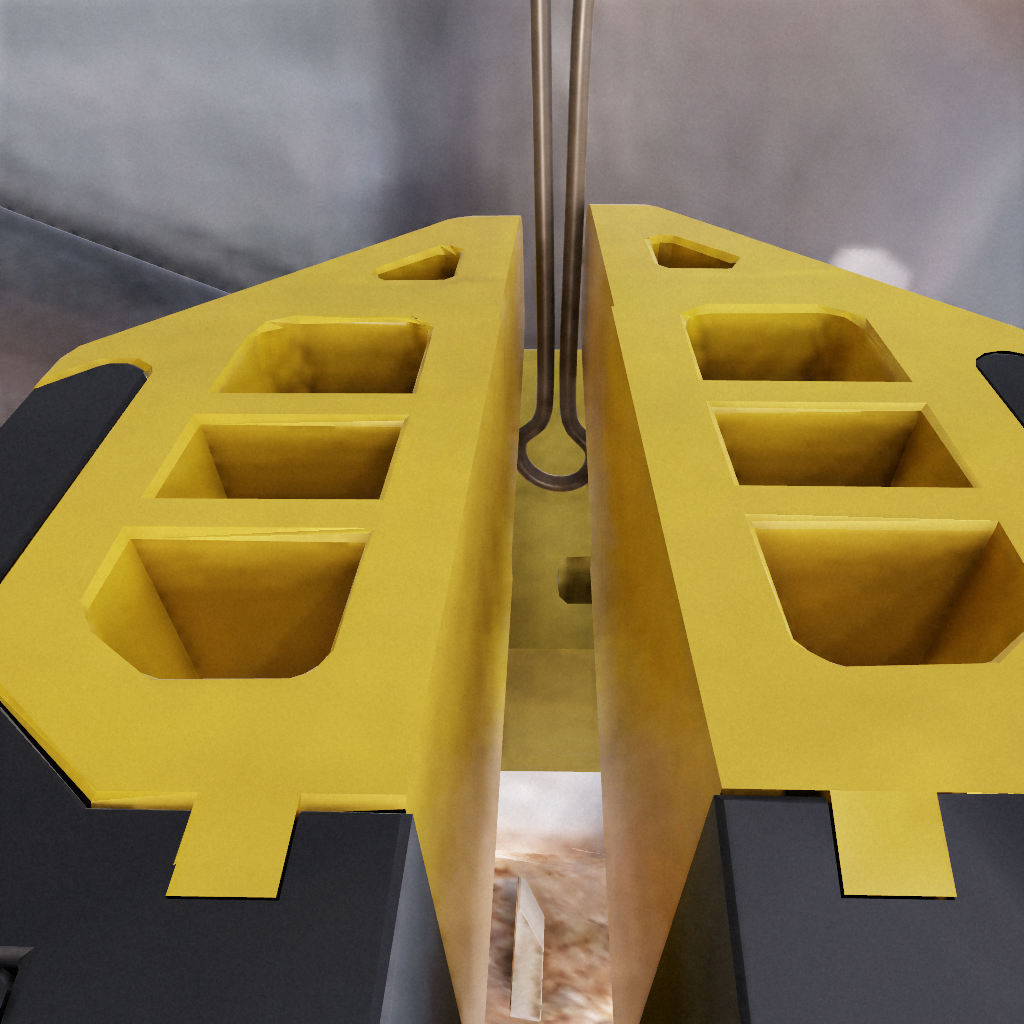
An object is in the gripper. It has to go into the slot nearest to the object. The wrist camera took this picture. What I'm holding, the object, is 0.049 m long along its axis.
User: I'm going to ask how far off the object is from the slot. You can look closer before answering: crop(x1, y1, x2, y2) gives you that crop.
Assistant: crop(350, 190, 850, 690)
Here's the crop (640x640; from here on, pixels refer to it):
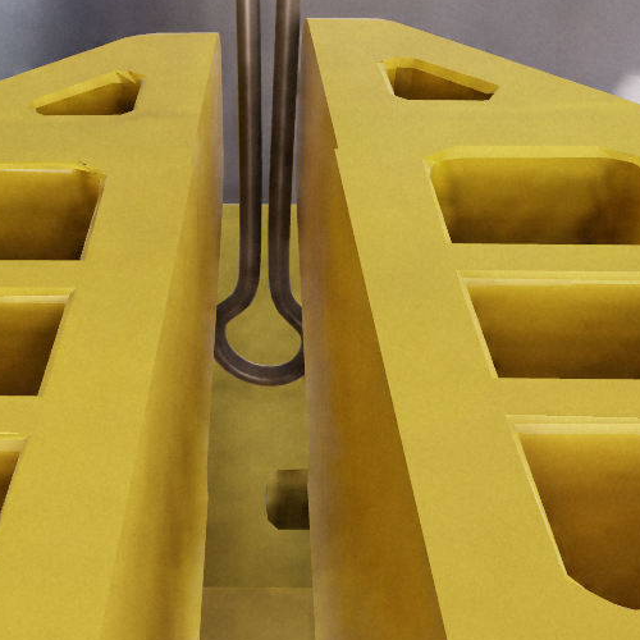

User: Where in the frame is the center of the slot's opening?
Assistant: [342, 497]

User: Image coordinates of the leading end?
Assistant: [262, 383]

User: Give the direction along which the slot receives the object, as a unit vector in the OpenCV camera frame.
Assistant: [0.02, 0.52, 0.85]

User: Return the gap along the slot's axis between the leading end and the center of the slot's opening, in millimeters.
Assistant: 15.5 mm

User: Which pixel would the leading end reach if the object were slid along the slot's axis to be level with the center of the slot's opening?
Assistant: [261, 487]

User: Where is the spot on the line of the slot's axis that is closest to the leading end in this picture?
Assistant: [353, 394]

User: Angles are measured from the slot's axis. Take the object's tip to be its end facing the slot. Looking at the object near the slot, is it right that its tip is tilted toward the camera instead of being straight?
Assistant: Yes

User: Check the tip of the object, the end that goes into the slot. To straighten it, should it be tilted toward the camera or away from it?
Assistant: Away from it

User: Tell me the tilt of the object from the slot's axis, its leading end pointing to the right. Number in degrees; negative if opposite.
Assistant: 1

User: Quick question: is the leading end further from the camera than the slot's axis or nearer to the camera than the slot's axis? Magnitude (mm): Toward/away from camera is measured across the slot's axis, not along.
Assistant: further, 0.4 mm
